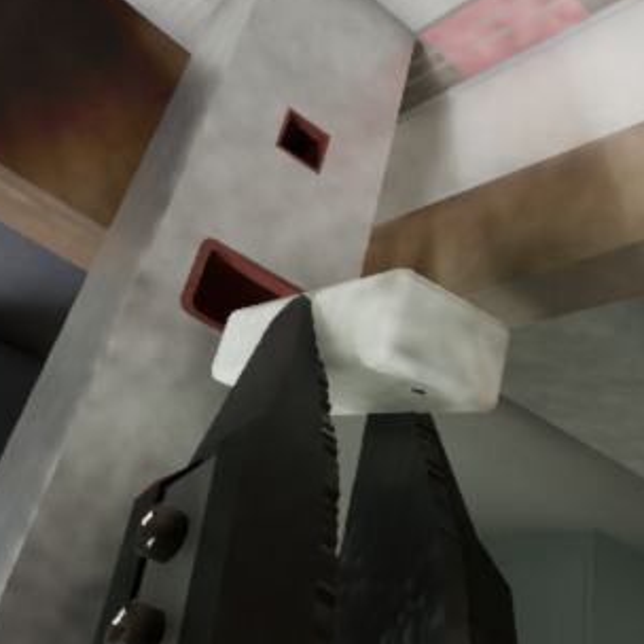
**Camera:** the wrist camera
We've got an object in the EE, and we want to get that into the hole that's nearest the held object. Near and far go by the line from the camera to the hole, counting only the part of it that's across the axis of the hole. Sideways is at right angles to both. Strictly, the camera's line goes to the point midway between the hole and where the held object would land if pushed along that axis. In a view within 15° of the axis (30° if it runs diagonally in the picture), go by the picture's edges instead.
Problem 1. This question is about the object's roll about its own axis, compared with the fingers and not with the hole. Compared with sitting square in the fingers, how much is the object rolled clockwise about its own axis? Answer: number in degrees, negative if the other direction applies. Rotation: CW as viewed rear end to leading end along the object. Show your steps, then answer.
Across its leading end, its midline runs from (258, 398) to (279, 331)
Square in the fingers, that would run from (253, 395) to (283, 333)
So it's rolled about 10° counterclockwise
Answer: -10
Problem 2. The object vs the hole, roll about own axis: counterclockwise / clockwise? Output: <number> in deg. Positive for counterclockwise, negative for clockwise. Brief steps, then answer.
Across its leading end, its midline runs from (258, 398) to (279, 331)
Matched to the hole, that would run from (256, 397) to (281, 332)
So it's rolled about 4° counterclockwise
Answer: 4
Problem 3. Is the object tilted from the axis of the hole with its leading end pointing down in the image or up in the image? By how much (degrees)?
8° up
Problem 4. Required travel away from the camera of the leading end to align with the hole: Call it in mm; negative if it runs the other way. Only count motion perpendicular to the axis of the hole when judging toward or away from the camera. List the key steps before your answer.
Leading end at (269, 364), hole at (251, 303)
Gap along the axis ≈ 9.7 mm
Pushed straight in, it lands at (241, 376)
Its miss has a component of 42.9 px closer to the camera
Scale that way ≈ 4.34 px/mm
Offset = 42.9 / 4.34 = 9.9 mm
Answer: 9.9
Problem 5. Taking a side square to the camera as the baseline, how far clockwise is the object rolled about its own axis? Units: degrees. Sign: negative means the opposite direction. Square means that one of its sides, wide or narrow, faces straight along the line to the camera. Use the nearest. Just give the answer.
27
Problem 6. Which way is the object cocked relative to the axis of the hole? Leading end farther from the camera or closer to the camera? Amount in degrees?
7° farther
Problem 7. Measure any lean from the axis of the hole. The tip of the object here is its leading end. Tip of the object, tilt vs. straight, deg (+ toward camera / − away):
-7°
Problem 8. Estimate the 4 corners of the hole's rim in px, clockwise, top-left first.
(212, 244), (307, 298), (290, 360), (189, 308)
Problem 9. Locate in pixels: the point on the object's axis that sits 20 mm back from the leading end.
(332, 356)
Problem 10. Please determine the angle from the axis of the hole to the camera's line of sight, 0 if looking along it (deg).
36
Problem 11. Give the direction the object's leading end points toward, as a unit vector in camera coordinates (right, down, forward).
[-0.62, 0.16, 0.77]
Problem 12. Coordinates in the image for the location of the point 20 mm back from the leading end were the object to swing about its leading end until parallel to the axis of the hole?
(335, 334)
